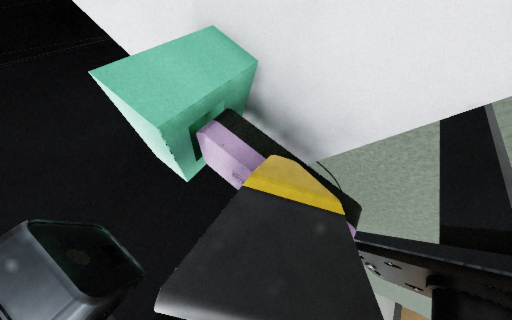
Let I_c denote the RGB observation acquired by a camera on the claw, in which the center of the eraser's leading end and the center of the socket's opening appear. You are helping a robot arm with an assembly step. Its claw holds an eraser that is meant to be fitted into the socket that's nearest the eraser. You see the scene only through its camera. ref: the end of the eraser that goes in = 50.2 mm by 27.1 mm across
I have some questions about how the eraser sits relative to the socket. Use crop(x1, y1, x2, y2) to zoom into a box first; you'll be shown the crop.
crop(160, 70, 300, 210)
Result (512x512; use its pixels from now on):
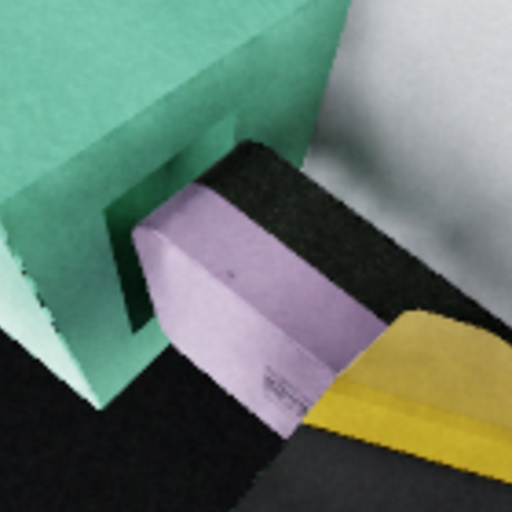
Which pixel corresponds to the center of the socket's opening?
(177, 239)
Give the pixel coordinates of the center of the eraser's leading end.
(191, 240)
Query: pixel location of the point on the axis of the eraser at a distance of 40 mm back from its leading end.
(338, 357)
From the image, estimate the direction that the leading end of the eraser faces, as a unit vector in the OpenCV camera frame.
[-0.78, -0.61, 0.14]
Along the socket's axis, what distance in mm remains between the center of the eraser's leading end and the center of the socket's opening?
2.4 mm
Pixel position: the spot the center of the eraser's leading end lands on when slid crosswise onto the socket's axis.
(186, 246)
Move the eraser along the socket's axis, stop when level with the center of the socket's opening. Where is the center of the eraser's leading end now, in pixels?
(182, 233)
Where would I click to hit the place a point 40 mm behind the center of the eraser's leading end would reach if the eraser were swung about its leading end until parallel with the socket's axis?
(337, 360)
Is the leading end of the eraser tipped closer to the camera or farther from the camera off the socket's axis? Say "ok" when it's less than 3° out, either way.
Farther
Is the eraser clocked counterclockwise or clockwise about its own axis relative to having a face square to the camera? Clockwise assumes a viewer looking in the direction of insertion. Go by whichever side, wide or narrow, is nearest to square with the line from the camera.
Clockwise
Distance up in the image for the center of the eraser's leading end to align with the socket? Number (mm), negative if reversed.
-1.6
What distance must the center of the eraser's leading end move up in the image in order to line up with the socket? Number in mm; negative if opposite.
-1.6
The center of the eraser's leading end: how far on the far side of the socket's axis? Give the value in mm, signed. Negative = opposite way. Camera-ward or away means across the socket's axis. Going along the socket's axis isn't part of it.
0.0
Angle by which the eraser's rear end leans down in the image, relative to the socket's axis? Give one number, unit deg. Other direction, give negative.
-1
